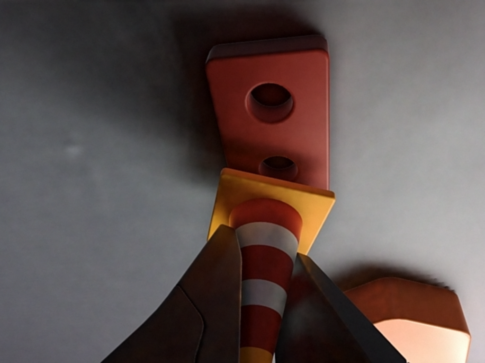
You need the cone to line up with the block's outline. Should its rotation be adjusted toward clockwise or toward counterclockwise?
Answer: It should be adjusted toward counterclockwise.

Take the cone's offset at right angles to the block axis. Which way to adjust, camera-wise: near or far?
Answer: Near.

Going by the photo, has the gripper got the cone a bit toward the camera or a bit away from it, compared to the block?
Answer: A bit away from the camera, 21.2 mm.

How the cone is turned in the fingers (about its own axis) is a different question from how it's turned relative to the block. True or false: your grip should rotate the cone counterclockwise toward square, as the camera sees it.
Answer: False

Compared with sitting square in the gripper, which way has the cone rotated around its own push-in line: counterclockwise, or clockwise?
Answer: It has rotated counterclockwise, by 13 degrees.

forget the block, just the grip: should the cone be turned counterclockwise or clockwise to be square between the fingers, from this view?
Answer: clockwise
